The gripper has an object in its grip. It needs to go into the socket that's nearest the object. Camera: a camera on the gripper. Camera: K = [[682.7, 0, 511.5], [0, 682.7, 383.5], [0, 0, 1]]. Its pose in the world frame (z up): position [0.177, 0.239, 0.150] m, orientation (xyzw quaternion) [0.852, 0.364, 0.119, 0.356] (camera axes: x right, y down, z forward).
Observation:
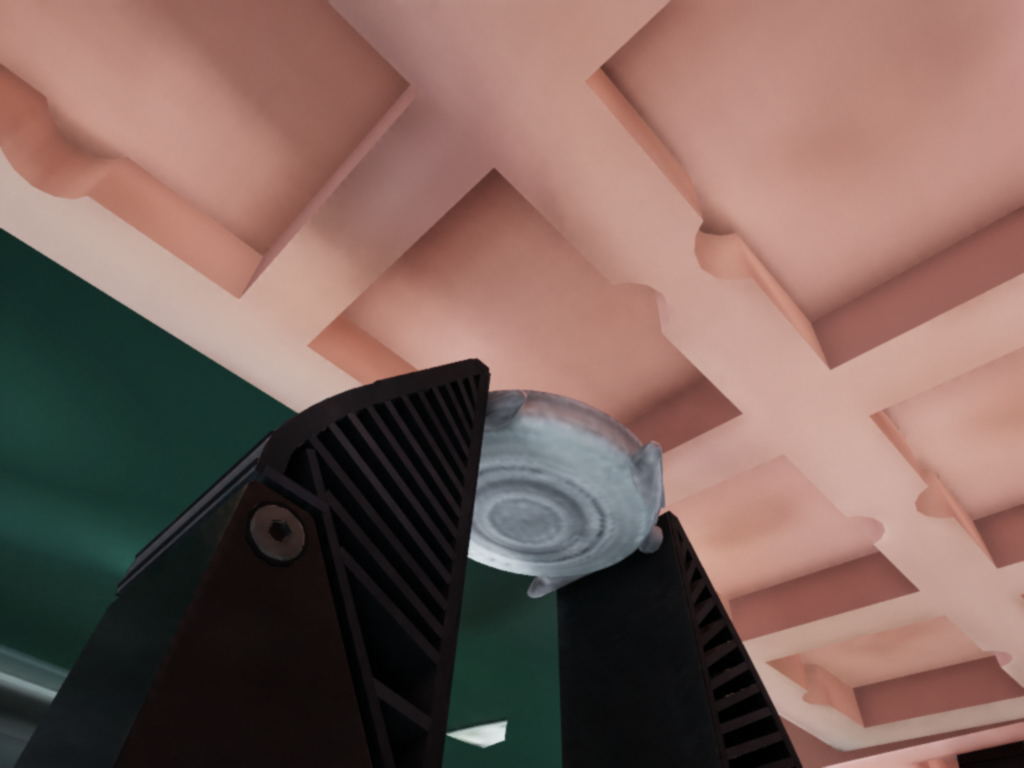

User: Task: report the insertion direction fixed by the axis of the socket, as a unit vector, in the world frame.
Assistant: [0.00, 0.00, -1.00]
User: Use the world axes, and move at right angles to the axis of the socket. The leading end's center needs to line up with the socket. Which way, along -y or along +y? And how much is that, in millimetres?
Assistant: 10.8 mm -y
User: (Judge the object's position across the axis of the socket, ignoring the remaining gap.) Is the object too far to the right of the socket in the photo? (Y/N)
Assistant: Y
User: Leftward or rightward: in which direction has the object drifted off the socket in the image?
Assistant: Rightward
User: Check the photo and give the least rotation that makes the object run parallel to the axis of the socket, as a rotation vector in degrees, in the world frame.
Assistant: [-4, 5, 0]
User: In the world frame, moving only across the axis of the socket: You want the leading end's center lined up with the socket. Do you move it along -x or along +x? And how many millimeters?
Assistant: 7.6 mm +x
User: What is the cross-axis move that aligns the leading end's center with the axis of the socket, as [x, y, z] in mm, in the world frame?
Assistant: [7.6, -10.8, 0.0]
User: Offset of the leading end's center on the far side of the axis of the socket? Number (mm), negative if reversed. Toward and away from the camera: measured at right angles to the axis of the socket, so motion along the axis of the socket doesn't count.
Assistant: -13.1
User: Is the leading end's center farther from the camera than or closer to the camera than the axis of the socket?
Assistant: closer
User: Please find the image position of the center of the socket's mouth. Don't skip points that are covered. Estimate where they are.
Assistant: (527, 377)
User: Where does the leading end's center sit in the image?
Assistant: (533, 471)
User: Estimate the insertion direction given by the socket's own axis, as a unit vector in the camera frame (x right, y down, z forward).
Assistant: [0.06, -0.69, 0.72]
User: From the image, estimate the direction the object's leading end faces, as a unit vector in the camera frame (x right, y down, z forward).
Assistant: [0.16, -0.68, 0.72]
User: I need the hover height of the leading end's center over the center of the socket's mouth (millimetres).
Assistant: 37.4
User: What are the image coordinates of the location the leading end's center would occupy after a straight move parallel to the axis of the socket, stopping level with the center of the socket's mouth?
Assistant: (539, 333)
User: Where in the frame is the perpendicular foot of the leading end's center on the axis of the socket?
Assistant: (519, 515)
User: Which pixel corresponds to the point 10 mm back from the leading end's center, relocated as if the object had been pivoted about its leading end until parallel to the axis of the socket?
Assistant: (531, 520)
